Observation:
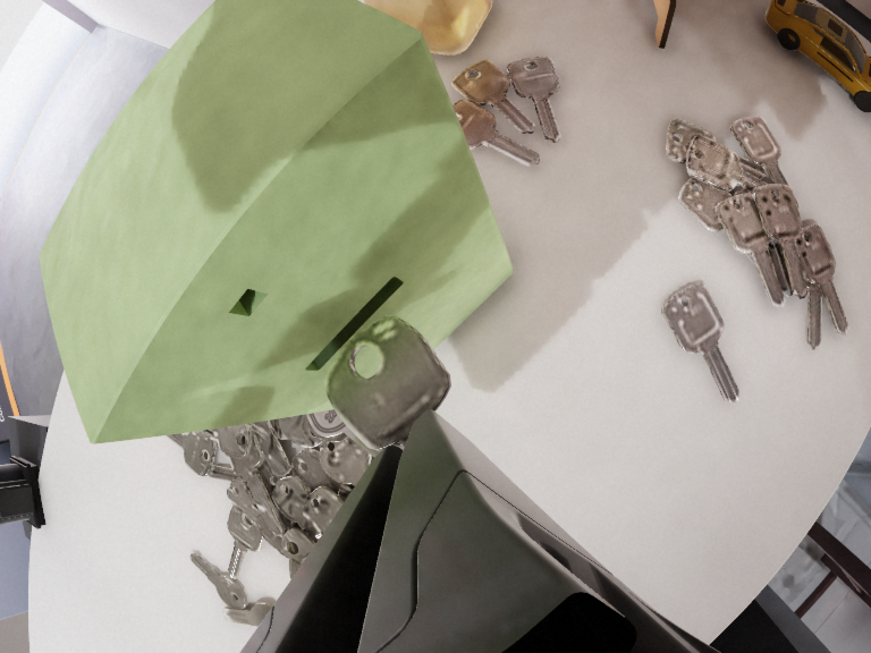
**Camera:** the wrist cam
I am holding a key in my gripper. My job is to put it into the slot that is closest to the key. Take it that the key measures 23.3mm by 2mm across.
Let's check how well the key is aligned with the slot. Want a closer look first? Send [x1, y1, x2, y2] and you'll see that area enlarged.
[200, 230, 420, 450]
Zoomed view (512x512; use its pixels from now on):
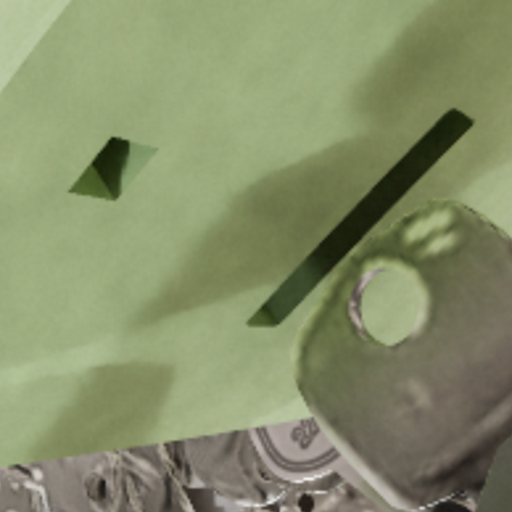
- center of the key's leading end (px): (351,258)
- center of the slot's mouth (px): (357,223)
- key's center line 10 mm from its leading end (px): (422,347)
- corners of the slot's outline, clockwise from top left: (451,106), (476,121), (277,326), (242,326)
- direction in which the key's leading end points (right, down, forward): [-0.64, -0.72, 0.27]
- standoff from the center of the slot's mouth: 3.6 mm
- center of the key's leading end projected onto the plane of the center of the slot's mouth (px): (327,228)

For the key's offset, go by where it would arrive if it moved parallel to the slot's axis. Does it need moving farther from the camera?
Yes.

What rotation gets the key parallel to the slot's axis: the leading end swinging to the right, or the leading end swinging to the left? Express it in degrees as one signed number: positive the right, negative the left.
-1

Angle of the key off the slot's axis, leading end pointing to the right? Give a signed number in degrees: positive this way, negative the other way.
+1

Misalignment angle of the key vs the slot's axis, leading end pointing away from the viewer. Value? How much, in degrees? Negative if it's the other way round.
+1

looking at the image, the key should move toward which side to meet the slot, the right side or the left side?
the right side

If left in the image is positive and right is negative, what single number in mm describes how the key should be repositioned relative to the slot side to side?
-2.3 mm

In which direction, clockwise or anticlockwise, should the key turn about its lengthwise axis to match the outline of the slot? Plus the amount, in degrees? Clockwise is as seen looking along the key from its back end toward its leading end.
1 degree clockwise

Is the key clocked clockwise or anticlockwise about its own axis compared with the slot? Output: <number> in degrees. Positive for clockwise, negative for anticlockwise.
-1
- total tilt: 2 degrees
